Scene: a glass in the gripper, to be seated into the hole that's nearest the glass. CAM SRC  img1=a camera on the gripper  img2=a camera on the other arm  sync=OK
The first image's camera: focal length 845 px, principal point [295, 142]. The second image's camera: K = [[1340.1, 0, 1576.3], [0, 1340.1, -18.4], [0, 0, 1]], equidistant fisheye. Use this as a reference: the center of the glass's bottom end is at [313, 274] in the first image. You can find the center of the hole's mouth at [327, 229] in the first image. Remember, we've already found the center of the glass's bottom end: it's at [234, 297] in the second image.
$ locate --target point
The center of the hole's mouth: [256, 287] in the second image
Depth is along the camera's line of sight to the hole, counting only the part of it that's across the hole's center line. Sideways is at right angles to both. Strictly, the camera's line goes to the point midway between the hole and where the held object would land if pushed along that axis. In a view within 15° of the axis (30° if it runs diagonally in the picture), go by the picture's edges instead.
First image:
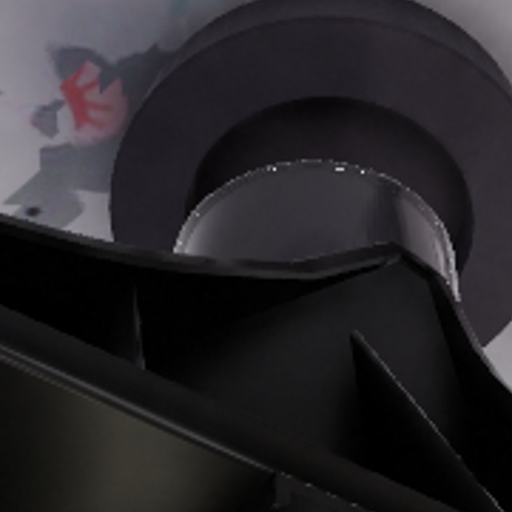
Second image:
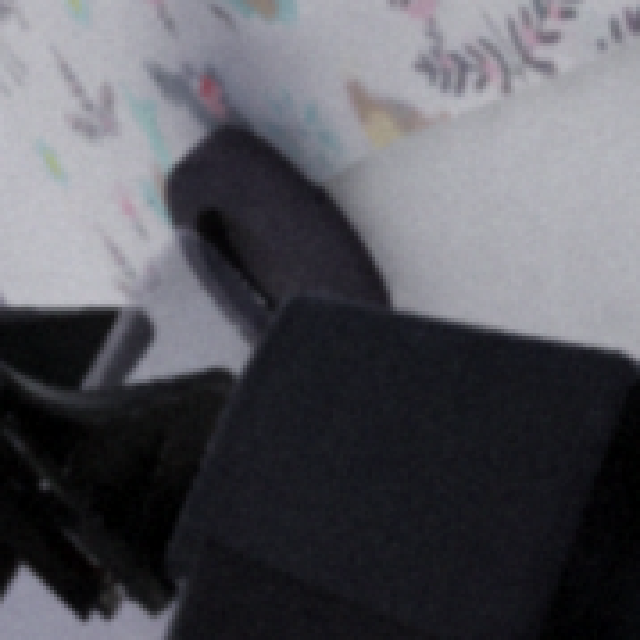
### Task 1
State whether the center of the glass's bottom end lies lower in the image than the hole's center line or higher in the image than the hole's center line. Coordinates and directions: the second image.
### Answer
higher
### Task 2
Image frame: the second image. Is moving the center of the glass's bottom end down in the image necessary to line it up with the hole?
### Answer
yes
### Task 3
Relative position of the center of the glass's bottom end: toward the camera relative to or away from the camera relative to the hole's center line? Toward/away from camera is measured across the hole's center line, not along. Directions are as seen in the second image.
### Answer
away
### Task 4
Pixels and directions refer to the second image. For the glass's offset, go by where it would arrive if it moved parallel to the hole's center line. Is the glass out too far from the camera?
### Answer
Yes
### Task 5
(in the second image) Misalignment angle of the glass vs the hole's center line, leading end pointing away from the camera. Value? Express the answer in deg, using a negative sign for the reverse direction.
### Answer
-7
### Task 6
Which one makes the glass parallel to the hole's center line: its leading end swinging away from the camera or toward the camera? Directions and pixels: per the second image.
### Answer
away
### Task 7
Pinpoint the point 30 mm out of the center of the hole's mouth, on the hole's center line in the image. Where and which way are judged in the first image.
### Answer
[324, 310]
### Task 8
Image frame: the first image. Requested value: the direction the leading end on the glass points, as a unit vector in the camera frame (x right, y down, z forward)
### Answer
[0.02, -0.54, 0.84]
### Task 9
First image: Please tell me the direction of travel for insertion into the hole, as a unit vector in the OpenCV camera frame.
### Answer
[0.06, -0.43, 0.90]
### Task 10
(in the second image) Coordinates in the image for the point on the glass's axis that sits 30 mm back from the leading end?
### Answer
[185, 358]
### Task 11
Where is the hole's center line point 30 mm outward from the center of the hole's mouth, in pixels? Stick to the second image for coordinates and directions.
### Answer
[207, 343]
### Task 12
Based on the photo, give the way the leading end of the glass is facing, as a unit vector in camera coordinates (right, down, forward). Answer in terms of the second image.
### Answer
[0.10, -0.56, 0.82]
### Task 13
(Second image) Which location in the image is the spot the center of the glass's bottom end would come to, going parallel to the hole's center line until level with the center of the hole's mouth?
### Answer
[245, 284]
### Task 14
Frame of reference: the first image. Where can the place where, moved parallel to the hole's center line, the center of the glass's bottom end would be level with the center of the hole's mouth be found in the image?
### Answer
[314, 256]
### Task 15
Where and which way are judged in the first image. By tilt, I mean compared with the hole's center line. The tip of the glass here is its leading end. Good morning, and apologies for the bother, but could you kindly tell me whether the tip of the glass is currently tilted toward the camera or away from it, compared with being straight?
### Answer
Toward
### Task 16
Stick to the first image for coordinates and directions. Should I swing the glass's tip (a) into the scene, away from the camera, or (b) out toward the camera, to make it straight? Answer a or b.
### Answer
a
